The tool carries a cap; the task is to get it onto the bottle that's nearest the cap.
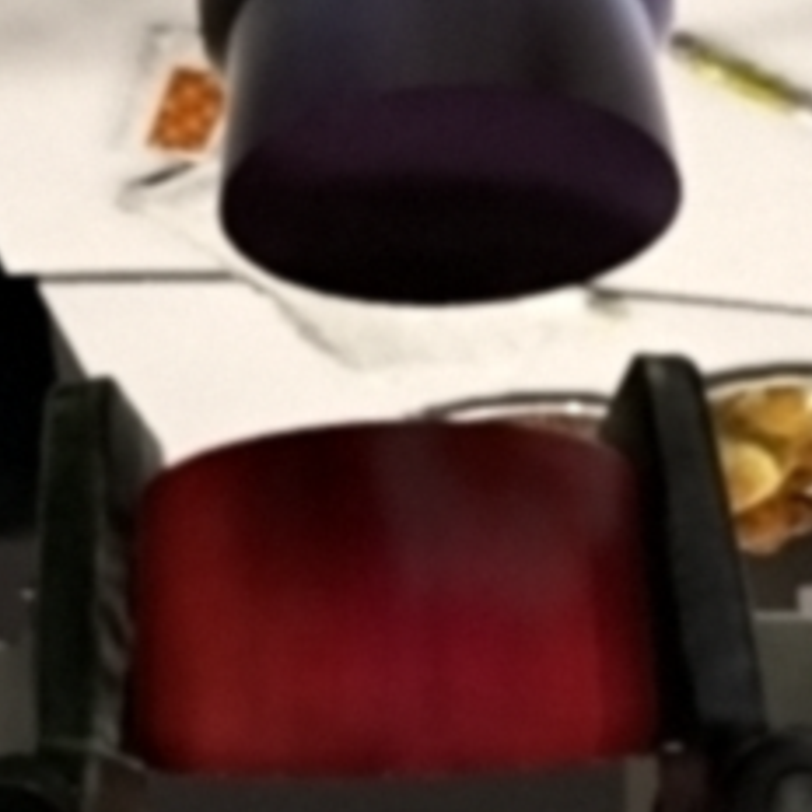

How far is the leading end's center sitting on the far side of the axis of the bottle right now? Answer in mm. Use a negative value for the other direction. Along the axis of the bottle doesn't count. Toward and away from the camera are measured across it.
19.6
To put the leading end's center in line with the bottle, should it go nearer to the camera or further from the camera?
nearer
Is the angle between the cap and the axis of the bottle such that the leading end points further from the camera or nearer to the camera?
further
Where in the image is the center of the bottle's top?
(452, 223)
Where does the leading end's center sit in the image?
(385, 504)
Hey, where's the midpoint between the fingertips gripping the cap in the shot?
(379, 382)
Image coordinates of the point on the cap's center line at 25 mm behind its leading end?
(393, 745)
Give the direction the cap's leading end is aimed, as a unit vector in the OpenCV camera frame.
[-0.03, -0.96, 0.29]
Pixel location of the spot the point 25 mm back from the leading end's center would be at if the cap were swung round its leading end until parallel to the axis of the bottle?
(393, 744)
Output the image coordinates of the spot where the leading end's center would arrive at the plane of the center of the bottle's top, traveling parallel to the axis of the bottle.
(379, 308)
